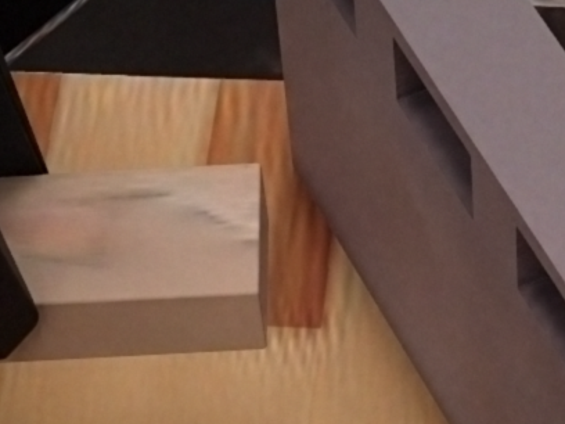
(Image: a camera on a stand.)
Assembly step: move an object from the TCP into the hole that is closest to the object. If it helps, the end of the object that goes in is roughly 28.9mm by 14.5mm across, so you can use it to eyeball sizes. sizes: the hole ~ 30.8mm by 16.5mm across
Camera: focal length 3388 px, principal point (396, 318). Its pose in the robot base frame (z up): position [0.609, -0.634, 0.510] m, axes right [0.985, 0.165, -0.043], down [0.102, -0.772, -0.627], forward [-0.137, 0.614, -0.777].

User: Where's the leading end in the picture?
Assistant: (264, 255)

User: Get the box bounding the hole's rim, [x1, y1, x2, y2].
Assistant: [392, 35, 473, 221]

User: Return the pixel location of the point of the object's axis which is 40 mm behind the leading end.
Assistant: (23, 267)

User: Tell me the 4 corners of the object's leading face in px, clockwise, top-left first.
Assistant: (261, 161), (269, 220), (267, 350), (259, 292)

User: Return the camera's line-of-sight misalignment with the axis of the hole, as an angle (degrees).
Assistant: 75°

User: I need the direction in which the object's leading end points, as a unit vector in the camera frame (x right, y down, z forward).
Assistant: [1.00, -0.05, -0.04]

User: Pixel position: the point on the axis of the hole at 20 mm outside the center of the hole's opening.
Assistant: (325, 168)

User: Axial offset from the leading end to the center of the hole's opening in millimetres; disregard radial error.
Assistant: 36.6 mm

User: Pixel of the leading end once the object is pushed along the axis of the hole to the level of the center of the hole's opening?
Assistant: (464, 179)

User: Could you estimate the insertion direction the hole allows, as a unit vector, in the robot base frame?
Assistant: [0.83, 0.57, 0.00]

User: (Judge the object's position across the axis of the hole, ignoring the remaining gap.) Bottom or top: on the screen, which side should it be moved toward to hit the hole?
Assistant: top

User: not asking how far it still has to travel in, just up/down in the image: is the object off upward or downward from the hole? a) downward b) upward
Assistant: a

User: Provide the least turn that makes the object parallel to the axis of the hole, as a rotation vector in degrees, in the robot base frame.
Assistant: [-1, 1, 24]

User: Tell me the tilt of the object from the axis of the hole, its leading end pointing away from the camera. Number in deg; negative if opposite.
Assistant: -17

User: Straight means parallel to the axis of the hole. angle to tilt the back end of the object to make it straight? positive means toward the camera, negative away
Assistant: +17°

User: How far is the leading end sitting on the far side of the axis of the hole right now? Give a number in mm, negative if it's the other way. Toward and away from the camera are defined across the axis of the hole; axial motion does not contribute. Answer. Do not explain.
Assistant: -7.5

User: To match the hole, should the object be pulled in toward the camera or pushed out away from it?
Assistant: Pushed out

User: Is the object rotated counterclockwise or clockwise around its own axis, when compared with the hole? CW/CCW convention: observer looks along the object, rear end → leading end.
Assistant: Counterclockwise

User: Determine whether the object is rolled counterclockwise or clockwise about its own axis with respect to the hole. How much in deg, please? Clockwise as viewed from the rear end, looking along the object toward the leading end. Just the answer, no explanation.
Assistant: Counterclockwise, 2°

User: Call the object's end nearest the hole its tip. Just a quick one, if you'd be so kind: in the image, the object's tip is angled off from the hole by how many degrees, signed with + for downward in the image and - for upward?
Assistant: +18°

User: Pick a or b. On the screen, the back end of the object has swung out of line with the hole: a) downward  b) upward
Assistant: b
